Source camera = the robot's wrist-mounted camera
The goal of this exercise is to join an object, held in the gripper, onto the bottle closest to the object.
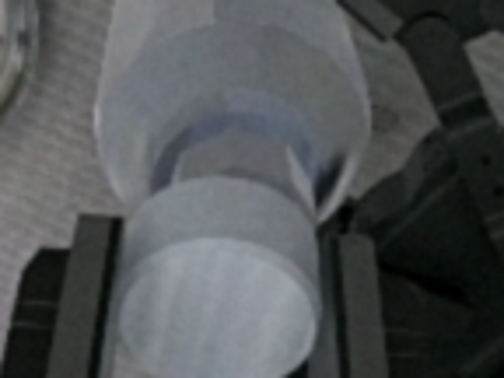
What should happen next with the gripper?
Tilt the object's back end 4° right and 2° to the near side, pivoting on its leading end. Shift the object 3.9 mm right and 2.5 mm to the far side. Then guide it straight on.
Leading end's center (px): (220, 256)
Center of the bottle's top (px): (242, 232)
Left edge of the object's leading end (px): (123, 259)
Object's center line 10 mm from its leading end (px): (218, 297)
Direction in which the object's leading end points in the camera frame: [0.03, -0.63, 0.77]
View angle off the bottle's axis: 35°
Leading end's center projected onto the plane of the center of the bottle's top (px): (218, 222)
